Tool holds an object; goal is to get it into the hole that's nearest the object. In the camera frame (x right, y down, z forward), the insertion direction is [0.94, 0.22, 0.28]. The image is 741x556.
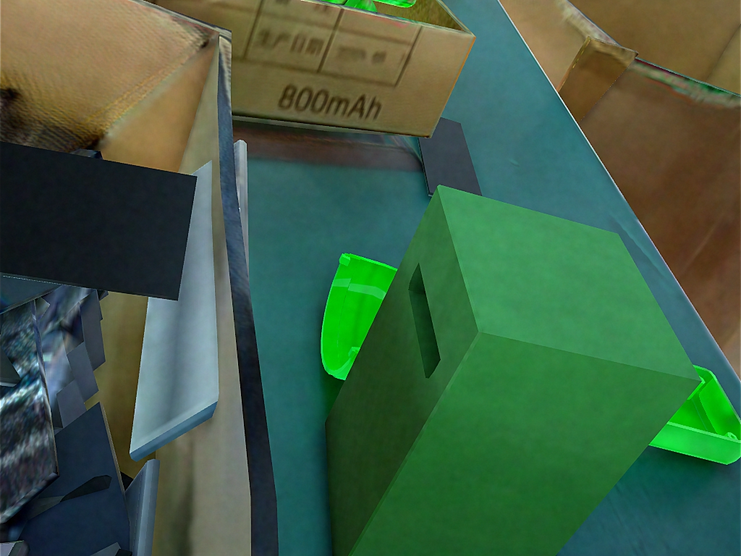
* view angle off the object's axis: 90 degrees
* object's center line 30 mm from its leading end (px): (42, 214)
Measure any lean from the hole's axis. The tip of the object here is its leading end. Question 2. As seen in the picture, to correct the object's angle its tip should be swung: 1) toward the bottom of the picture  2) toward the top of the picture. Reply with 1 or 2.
1
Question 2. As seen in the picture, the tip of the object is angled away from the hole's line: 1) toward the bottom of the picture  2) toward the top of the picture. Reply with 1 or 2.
2
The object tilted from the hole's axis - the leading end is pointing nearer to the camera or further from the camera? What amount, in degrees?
nearer, 3 degrees
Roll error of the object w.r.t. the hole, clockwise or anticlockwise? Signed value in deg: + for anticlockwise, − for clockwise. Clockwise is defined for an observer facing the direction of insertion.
-23
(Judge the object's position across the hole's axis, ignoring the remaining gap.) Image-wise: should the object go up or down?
Down
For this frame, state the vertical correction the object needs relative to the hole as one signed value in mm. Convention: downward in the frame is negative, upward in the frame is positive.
-6 mm
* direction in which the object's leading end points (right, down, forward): [0.96, 0.15, 0.23]
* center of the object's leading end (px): (187, 237)
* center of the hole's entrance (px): (422, 319)
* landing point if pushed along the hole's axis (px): (435, 295)
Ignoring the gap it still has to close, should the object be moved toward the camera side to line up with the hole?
No
